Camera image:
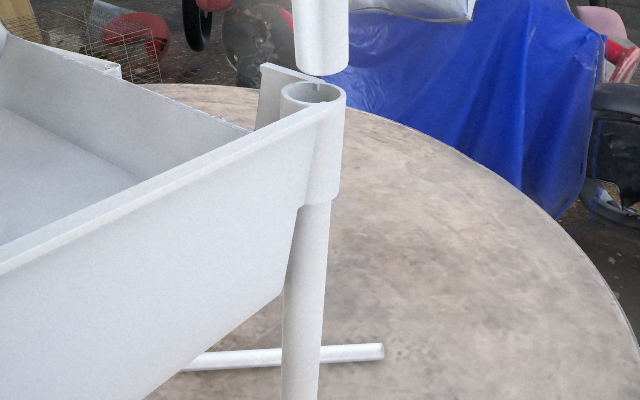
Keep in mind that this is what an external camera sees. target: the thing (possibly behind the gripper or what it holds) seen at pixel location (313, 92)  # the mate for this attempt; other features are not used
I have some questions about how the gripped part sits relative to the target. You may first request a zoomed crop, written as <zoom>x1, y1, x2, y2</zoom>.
<zoom>240, 0, 370, 130</zoom>
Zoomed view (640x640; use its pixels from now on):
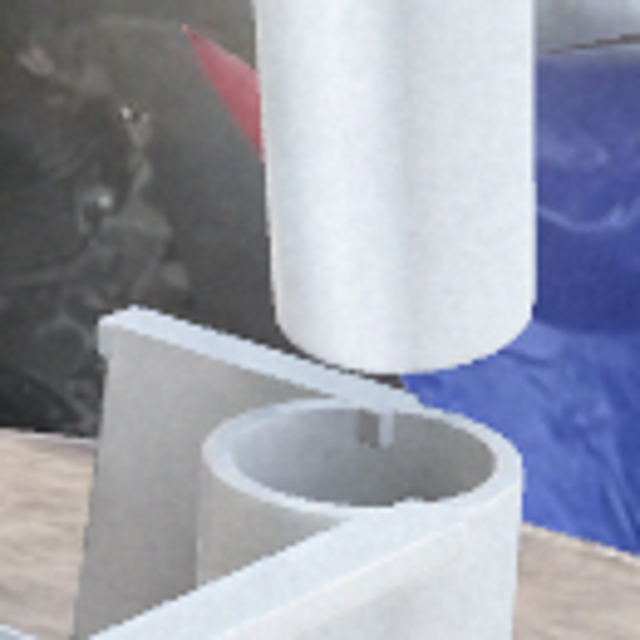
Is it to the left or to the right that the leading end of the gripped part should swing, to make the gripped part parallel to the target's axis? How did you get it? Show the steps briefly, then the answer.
Leading end at [404, 309]
10 mm back along its center line: [398, 140]
If it were straight, that would be at [414, 127]
The difference has a component of 15.6 px to the left
At about 18.78 px/mm, that's 15.6 / 18.78 = 0.8 mm
Its rear end leans asin(0.8 / 10) = 5° that way, so its leading end points to the right
So: Left
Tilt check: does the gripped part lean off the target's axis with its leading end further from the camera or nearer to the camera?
Further
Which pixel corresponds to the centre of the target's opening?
[363, 454]
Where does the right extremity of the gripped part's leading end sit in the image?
[533, 306]
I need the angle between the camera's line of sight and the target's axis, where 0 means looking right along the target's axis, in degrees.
69°
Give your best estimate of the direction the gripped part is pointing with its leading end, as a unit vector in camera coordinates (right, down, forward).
[0.03, 0.74, 0.67]
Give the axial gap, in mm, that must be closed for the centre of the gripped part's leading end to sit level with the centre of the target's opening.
8.6 mm
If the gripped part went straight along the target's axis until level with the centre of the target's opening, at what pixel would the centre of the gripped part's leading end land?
[396, 455]
